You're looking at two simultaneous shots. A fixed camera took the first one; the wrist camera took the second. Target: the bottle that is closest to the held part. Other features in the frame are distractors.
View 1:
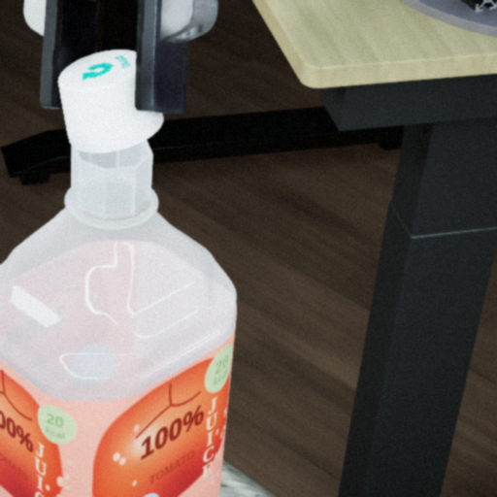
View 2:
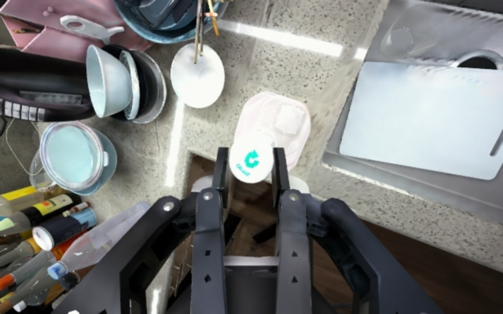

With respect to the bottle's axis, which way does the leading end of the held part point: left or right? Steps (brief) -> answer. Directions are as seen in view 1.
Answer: Leading end at (116, 130)
20 mm back along its center line: (102, 77)
If it were straight, that would be at (118, 78)
The difference has a component of 16.2 px left
At about 3.01 px/mm, that's 16.2 / 3.01 = 5.4 mm
Its rear end leans asin(5.4 / 20) = 16° that way, so its leading end points right
So: right
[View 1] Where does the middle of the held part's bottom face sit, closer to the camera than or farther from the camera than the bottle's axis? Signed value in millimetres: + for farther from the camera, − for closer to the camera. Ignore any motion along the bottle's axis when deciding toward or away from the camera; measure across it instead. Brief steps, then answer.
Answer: View 1: leading end at (116, 130), bottle at (112, 149)
View 2: leading end at (251, 154), bottle at (253, 149)
Let g be the gap along the axis, d the offset away from view 1's camera, and s the offset to the right in view 1
s ≈ 1.4 mm
In view 1 it looks 6.5 mm out along the axis: 0.84 g + 0.54 d = 6.5
In view 2 it looks 1.9 mm across the axis (down is positive): 0.97 d - 0.23 s = 1.9
Solving: g = 6.3 mm, d = 2.3 mm
So: 2.3
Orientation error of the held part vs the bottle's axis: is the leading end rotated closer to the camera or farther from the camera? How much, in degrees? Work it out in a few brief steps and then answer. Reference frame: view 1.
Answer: If it were straight, the held part would be seen about 58° from end-on
It's seen about 65° from end-on
Its rear end leans 65 - 58 = 7° farther from the camera, so its leading end points closer to the camera
So: 7° closer
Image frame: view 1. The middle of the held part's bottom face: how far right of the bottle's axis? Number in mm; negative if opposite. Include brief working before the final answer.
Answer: Leading end at (116, 130), bottle at (112, 149)
Gap along the axis ≈ 6.3 mm
Pushed straight on, it lands at (116, 145)
Its miss has a component of 4.0 px right
Scale that way ≈ 2.94 px/mm
Offset = 4.0 / 2.94 = 1.4 mm
So: 1.4
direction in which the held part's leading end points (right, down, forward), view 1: [0.20, 0.84, 0.50]
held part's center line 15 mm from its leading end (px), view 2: (251, 159)
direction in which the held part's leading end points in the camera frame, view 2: [-0.01, -0.24, 0.97]
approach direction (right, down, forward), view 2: [0.28, -0.26, 0.92]
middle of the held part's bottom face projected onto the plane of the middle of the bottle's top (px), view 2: (253, 152)
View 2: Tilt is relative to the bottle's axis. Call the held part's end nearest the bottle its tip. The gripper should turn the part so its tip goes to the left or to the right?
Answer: So the tip goes to the right.
